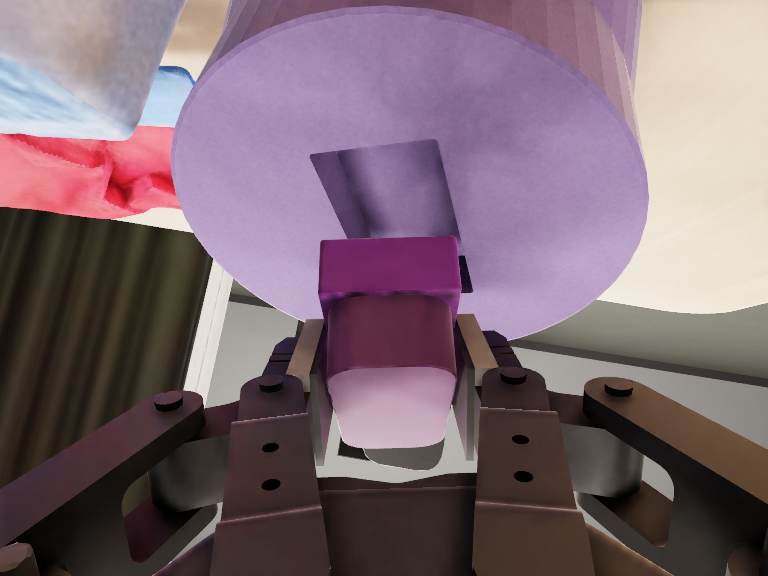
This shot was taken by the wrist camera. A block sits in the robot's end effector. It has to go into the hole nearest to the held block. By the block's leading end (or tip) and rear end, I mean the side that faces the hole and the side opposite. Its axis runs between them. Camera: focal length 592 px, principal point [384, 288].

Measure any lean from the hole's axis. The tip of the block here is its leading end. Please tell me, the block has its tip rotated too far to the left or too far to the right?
Too far to the left.
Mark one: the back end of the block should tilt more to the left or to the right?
left
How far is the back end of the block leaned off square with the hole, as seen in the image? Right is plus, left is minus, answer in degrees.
10°
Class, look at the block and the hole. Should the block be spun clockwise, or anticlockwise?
anticlockwise
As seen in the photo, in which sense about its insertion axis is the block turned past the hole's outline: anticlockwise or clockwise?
clockwise
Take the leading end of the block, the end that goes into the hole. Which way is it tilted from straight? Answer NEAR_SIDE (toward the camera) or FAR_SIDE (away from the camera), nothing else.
NEAR_SIDE
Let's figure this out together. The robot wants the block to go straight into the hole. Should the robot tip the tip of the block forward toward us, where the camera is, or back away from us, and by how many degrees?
Back away from us, 5 degrees.
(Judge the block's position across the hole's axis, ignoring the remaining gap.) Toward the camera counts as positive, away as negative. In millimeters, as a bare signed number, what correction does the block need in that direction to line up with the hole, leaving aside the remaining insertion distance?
-3.8
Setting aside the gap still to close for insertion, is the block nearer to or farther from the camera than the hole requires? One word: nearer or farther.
nearer
